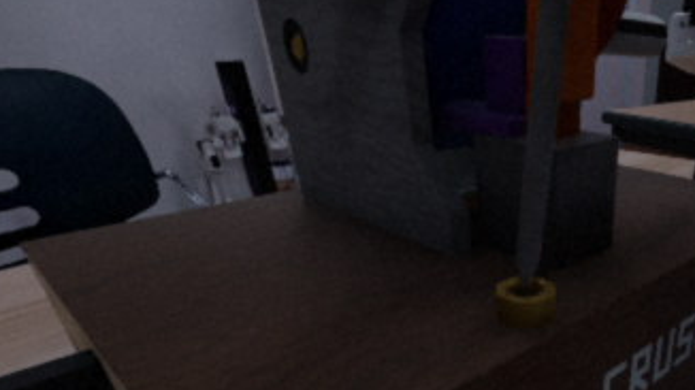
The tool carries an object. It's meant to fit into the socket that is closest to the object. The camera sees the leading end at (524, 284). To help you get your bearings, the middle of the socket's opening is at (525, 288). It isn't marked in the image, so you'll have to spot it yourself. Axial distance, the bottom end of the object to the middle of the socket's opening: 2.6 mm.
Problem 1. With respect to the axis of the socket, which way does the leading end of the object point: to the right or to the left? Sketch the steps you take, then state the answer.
Leading end at (524, 284)
50 mm back along its center line: (547, 71)
If it were straight, that would be at (520, 67)
The difference has a component of 26.5 px to the right
At about 4.79 px/mm, that's 26.5 / 4.79 = 5.5 mm
Its tail end leans asin(5.5 / 50) = 6° that way, so its leading end points to the left
Answer: Left
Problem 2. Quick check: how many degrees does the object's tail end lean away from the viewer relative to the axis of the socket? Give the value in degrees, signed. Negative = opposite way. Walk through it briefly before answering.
If it were straight, the object would be seen about 65° from end-on
It's seen about 62° from end-on
Its tail end leans 65 - 62 = 3° toward the viewer, so its leading end points away from the viewer
Answer: -3
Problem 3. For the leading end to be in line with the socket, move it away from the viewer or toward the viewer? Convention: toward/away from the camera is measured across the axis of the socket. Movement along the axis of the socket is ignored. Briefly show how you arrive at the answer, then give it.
Leading end at (524, 284), socket at (525, 288)
Gap along the axis ≈ 2.6 mm
Pushed straight in, it lands at (525, 293)
Its miss has a component of 5.2 px toward the viewer
Scale that way ≈ 1.63 px/mm
Offset = 5.2 / 1.63 = 3.2 mm
Answer: Away
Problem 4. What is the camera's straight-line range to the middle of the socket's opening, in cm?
14.4 cm
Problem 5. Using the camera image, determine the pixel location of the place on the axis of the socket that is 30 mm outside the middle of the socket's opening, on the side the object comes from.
(523, 173)
